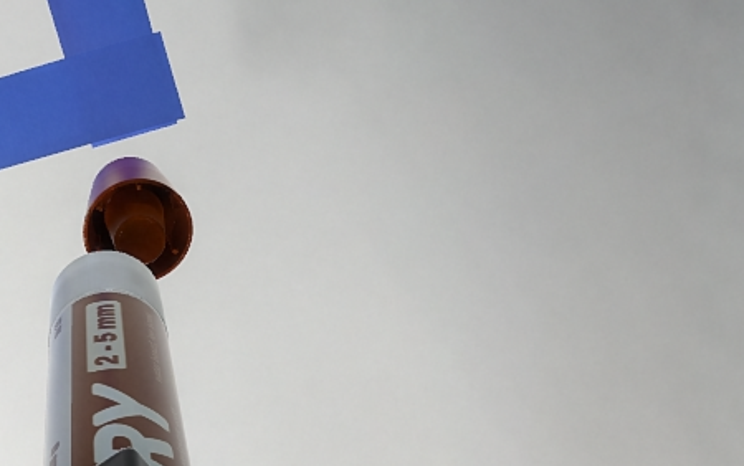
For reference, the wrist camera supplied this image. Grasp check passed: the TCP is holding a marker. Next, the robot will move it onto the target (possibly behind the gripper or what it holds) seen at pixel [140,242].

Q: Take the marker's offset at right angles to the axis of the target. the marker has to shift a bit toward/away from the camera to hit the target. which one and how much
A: toward, 4.1 mm
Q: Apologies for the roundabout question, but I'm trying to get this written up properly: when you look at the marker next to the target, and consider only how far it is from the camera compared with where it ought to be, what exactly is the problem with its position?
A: It's too far from the camera
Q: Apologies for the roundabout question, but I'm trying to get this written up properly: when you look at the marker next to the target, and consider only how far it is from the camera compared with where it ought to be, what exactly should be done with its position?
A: Move it closer to the camera
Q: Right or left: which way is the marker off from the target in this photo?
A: It's off to the left.
